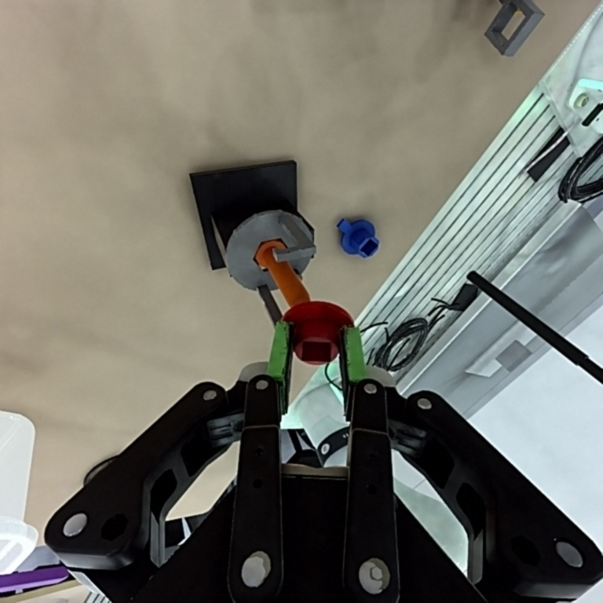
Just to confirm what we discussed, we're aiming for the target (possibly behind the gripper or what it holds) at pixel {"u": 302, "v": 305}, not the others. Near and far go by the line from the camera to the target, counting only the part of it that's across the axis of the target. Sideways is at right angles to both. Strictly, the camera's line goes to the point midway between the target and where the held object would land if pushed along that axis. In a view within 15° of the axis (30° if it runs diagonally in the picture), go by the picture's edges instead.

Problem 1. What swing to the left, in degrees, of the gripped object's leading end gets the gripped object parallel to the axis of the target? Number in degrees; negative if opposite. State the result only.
23

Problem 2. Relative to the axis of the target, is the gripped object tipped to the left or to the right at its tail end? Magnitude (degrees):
23 degrees left

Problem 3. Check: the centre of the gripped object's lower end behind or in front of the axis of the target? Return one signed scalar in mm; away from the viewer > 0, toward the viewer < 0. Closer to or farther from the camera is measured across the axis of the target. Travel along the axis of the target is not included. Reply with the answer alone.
0

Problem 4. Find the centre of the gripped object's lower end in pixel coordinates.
(317, 328)

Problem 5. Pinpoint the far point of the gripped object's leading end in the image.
(328, 352)

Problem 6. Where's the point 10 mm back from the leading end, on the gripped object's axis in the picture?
(316, 342)

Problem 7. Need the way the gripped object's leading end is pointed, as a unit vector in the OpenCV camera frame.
[0.06, -0.65, 0.76]

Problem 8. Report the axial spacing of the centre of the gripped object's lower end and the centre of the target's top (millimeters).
21

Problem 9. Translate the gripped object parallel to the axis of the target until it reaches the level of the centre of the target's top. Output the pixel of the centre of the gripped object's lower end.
(302, 305)

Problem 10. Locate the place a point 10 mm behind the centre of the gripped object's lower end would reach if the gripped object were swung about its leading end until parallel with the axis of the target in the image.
(324, 341)
